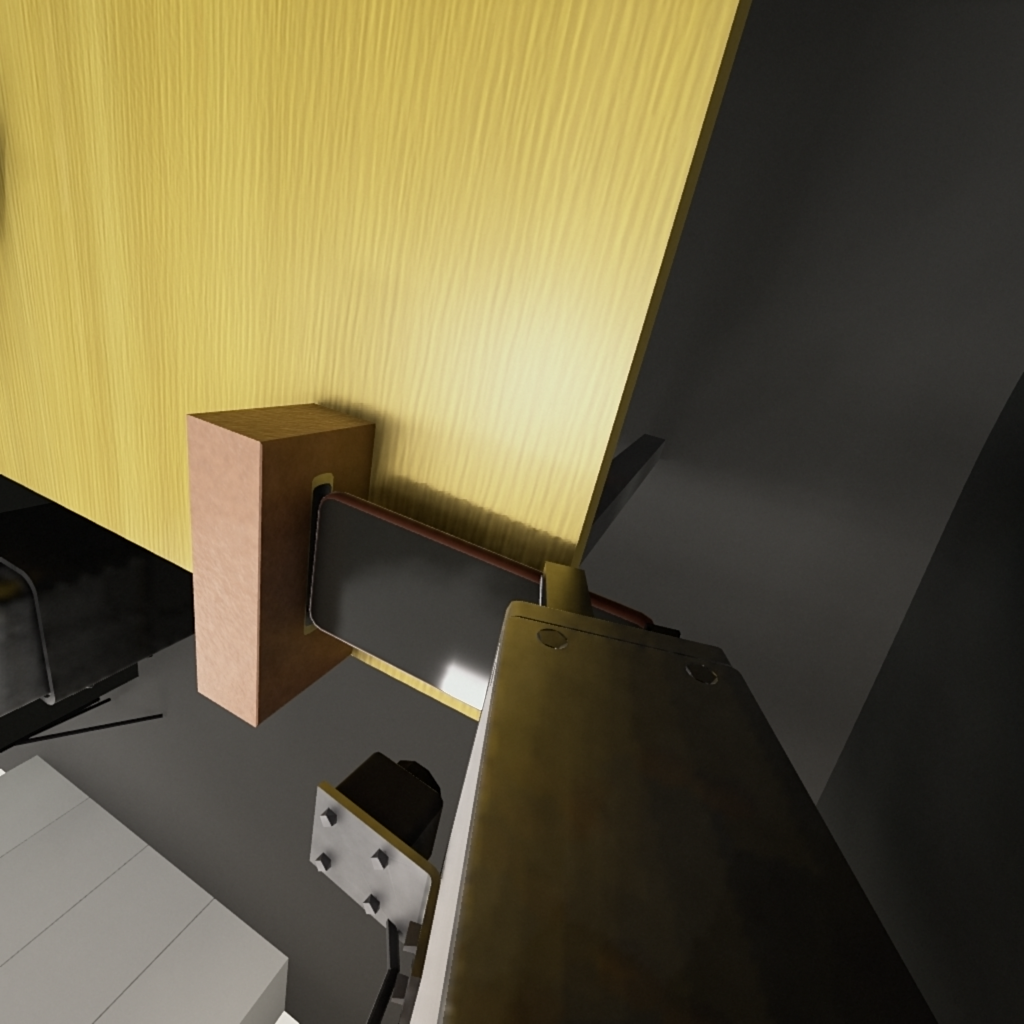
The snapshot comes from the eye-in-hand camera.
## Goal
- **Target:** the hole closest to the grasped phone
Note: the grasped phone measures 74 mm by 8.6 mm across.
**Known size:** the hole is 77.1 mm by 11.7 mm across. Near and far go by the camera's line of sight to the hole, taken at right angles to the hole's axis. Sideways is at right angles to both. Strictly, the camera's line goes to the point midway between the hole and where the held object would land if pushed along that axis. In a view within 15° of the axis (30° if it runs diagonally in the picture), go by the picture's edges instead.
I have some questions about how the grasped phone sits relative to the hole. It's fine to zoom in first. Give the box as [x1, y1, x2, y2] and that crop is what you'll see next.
[220, 410, 480, 670]
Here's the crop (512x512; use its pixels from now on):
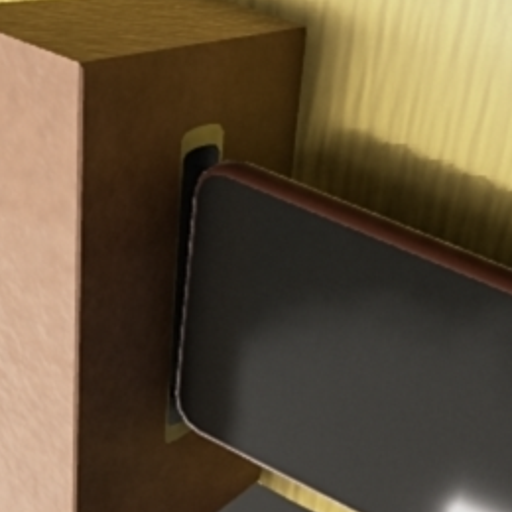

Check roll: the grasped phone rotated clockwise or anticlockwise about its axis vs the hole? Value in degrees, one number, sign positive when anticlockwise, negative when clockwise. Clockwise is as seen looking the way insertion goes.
-1

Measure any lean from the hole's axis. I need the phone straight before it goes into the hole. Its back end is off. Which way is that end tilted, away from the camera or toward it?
Away from the camera.

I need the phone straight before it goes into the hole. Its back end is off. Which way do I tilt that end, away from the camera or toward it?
Toward the camera.

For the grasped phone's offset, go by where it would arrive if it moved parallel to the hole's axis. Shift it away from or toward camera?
Away

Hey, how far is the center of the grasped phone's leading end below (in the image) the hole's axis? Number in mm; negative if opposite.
-0.1

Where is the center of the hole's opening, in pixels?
[193, 290]

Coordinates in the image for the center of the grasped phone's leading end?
[193, 290]

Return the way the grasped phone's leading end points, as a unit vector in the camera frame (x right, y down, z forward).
[-0.90, -0.34, 0.27]

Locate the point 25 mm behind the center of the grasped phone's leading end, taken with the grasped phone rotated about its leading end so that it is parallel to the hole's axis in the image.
[275, 327]

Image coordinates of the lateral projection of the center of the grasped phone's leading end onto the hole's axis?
[199, 293]

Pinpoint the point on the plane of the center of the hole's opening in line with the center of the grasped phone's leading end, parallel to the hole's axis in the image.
[187, 287]
